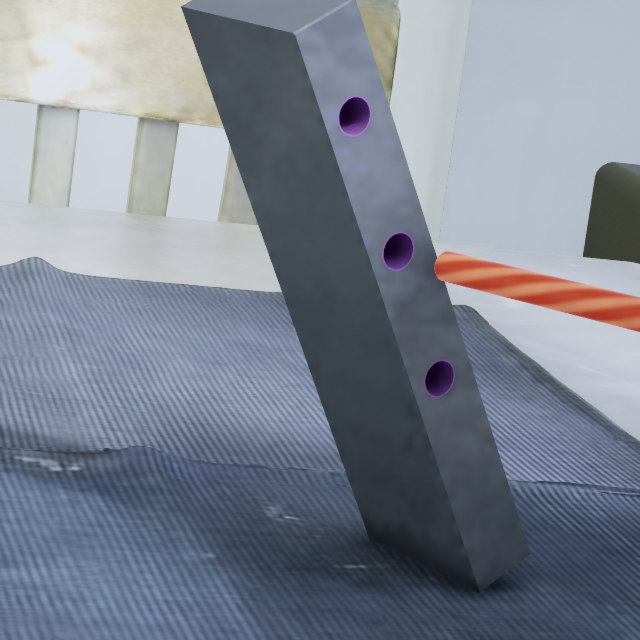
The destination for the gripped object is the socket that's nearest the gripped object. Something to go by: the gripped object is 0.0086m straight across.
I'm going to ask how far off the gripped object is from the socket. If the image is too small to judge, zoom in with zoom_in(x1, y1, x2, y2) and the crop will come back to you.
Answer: zoom_in(340, 160, 500, 320)
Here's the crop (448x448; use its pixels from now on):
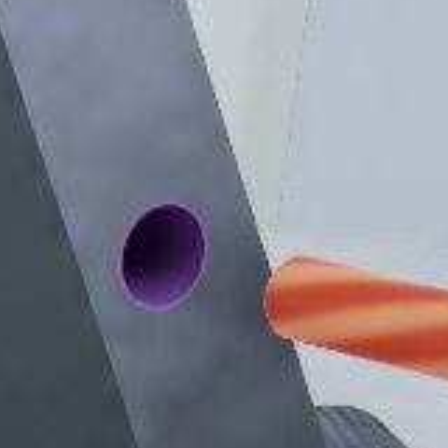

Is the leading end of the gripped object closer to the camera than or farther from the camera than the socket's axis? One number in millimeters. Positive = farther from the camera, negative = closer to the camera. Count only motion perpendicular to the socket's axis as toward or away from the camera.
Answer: 4.9

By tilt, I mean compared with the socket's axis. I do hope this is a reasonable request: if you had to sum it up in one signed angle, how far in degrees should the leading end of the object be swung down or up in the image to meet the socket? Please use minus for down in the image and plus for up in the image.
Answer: +3°

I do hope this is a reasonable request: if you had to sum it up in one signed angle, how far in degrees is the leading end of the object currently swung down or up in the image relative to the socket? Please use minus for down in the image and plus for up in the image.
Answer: -3°

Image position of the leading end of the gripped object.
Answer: [295, 296]

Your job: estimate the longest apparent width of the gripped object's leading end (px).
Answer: 86 px

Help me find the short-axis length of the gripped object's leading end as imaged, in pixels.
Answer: 65 px

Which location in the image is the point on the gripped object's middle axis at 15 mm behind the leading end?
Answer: [393, 321]

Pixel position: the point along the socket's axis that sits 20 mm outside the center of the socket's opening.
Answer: [287, 298]

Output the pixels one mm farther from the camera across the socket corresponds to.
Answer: 7.6

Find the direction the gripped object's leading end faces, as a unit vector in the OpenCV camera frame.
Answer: [-0.59, -0.18, 0.78]

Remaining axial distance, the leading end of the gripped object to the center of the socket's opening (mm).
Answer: 15.5 mm

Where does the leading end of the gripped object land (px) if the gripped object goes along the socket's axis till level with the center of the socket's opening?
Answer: [199, 264]

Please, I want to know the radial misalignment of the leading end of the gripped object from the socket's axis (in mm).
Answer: 5.0 mm

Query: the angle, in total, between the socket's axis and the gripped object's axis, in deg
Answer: 3 deg
